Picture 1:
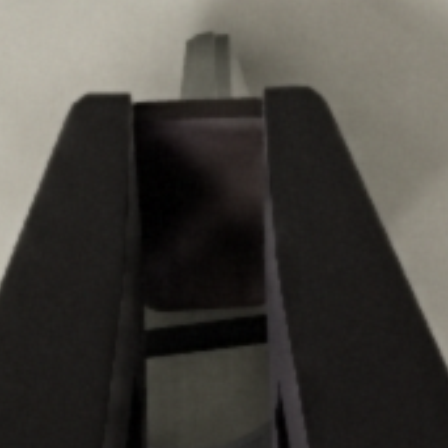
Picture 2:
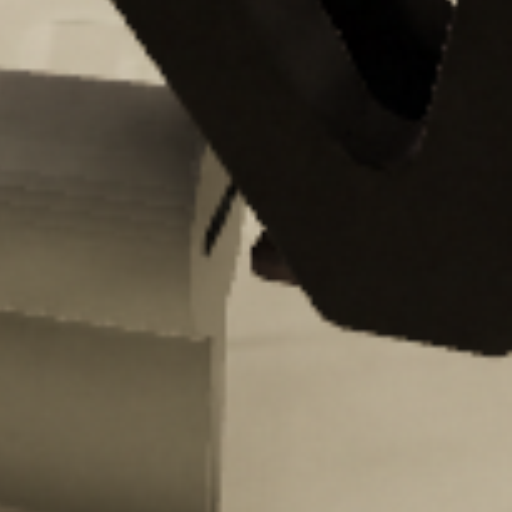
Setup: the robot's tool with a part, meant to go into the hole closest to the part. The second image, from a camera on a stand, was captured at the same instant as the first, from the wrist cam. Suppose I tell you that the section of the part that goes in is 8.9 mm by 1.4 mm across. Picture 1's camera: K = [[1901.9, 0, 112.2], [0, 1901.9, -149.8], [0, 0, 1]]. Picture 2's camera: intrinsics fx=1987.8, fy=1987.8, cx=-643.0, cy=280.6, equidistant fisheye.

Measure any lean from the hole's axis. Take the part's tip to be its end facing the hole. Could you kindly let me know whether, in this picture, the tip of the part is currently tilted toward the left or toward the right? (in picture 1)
The tip is tilted toward the left.

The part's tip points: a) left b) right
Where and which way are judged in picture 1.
a

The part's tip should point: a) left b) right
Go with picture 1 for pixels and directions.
b

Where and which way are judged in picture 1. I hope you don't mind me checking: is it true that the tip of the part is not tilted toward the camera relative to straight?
Yes

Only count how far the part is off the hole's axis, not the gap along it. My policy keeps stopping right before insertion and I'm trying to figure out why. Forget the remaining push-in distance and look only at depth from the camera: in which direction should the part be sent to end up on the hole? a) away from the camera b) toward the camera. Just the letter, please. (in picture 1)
a

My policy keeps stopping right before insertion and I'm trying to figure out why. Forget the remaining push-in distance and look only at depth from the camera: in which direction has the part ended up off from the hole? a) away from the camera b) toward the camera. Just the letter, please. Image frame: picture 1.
b

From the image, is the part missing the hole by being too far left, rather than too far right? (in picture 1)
No

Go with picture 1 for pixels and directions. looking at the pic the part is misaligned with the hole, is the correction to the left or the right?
to the left

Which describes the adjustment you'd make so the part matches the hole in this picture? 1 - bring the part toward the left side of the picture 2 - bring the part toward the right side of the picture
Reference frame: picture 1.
1
